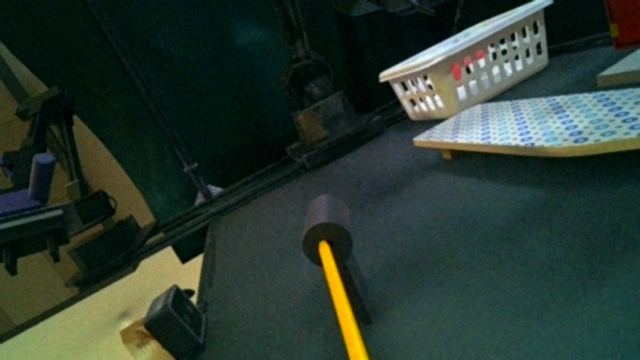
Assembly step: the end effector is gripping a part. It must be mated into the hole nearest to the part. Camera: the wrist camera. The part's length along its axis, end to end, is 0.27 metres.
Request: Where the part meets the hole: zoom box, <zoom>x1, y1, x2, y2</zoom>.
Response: <zoom>270, 210, 370, 310</zoom>
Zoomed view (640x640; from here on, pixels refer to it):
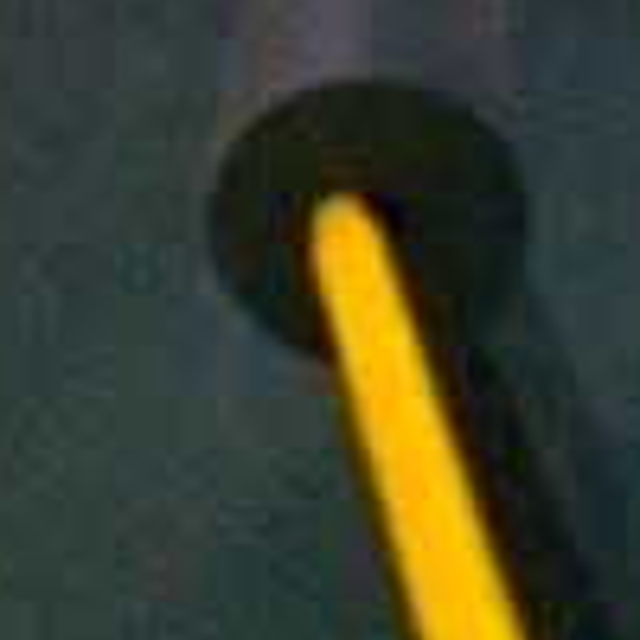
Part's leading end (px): x=333, y=202
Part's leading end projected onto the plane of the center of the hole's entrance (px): x=333, y=197
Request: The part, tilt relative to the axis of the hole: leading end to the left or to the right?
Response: Left
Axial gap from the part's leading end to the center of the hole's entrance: 1 mm
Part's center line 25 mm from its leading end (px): x=376, y=338
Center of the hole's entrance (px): x=366, y=226
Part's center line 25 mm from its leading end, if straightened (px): x=326, y=335
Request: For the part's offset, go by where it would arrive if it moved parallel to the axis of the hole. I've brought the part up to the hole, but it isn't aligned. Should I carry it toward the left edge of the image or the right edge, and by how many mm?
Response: The right edge, 3 mm
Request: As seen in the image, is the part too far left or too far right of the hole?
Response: Too far left
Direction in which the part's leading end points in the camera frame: [-0.14, -0.30, 0.94]
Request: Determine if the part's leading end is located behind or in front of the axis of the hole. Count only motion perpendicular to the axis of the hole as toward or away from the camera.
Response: In front
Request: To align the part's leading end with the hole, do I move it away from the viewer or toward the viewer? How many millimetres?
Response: 3 mm away
